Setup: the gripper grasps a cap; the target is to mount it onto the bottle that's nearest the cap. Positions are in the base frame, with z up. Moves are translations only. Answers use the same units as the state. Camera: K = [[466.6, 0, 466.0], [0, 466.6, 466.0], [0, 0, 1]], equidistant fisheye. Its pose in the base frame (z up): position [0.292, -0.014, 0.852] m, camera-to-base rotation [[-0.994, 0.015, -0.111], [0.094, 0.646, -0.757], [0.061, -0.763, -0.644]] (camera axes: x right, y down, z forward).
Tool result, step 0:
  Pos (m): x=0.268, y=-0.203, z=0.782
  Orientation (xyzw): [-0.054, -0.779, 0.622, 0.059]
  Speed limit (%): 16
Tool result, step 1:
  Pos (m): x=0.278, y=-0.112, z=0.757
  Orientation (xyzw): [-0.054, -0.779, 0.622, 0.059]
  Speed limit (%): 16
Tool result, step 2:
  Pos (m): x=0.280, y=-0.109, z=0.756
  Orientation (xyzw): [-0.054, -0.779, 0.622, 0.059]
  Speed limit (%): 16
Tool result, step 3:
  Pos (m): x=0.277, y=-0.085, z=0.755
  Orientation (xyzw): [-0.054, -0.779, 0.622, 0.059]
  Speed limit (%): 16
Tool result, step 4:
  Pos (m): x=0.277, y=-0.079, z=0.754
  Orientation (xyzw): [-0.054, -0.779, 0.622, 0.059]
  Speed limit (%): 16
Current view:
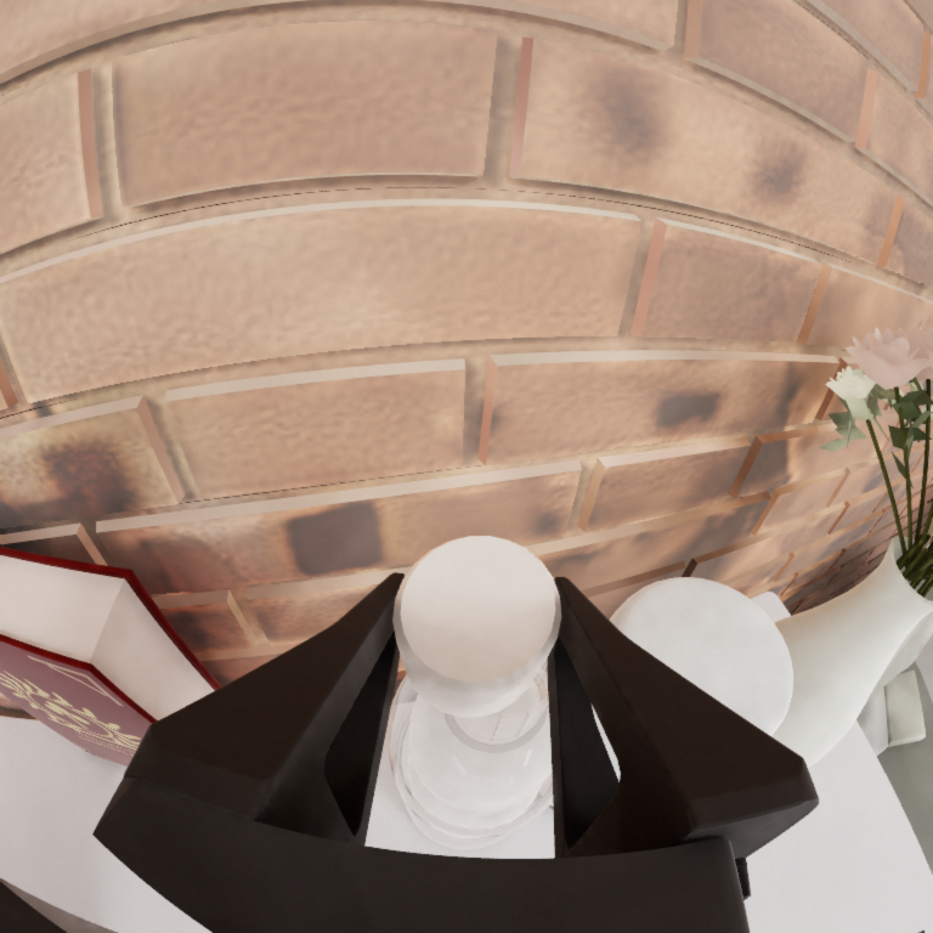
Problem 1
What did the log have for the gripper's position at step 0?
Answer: x=0.268, y=-0.203, z=0.782
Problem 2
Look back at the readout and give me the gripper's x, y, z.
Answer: x=0.277, y=-0.079, z=0.754
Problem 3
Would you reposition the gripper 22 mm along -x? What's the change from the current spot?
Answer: x=-0.022, y=0.000, z=0.000
